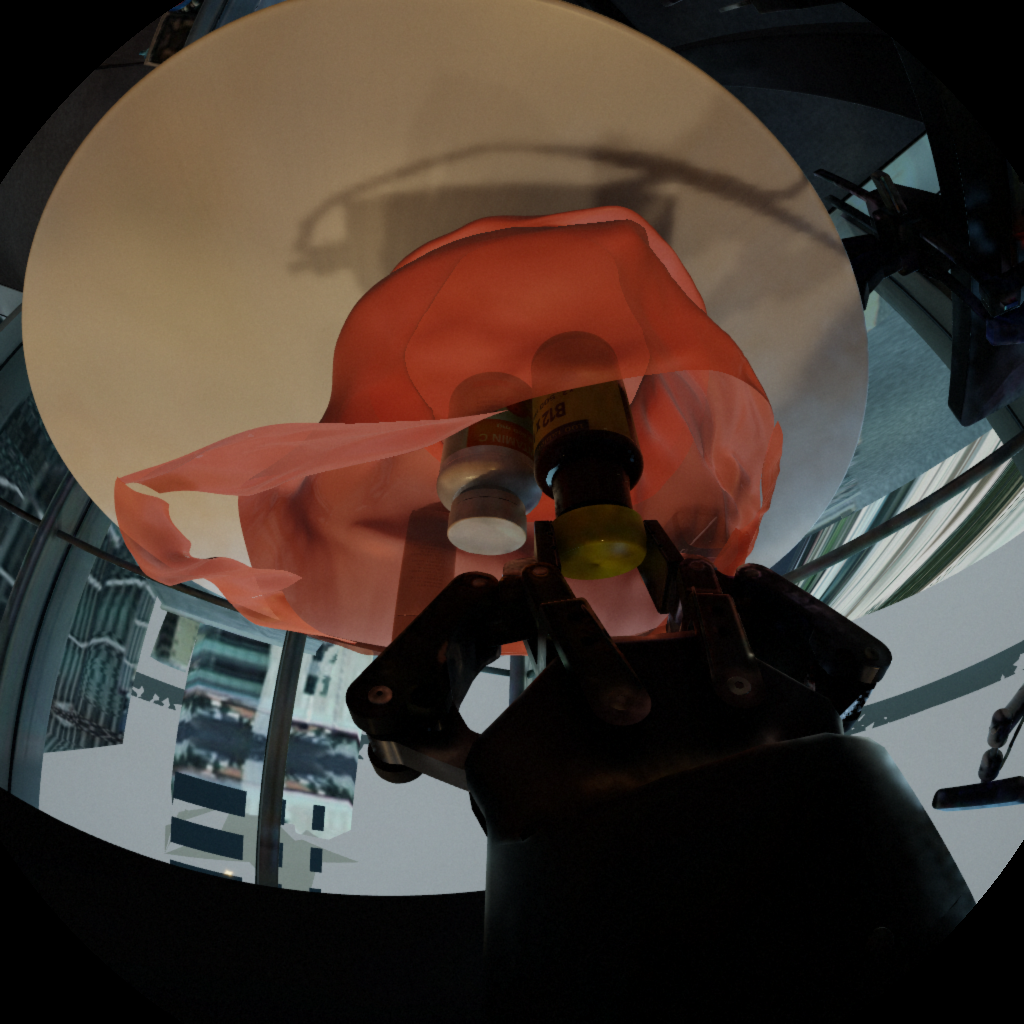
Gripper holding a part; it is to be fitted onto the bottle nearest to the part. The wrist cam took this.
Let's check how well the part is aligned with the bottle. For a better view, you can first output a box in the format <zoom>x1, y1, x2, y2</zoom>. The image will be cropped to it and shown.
<zoom>500, 450, 660, 610</zoom>
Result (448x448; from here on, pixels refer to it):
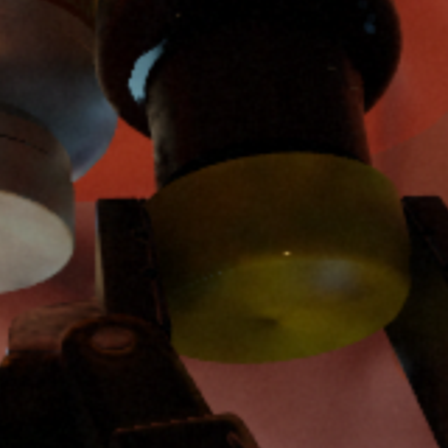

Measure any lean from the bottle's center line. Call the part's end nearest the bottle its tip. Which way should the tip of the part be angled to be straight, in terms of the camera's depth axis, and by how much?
Away from the camera, 3°

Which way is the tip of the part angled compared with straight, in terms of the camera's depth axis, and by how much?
Toward the camera, 3°

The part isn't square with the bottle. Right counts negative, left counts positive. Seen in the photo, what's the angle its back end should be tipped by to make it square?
2°

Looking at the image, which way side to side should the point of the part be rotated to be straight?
Right
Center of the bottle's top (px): (266, 200)
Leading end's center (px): (266, 224)
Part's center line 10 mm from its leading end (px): (274, 286)
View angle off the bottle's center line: 59 deg
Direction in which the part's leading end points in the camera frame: [-0.02, -0.86, 0.51]
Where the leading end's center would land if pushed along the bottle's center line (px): (263, 200)
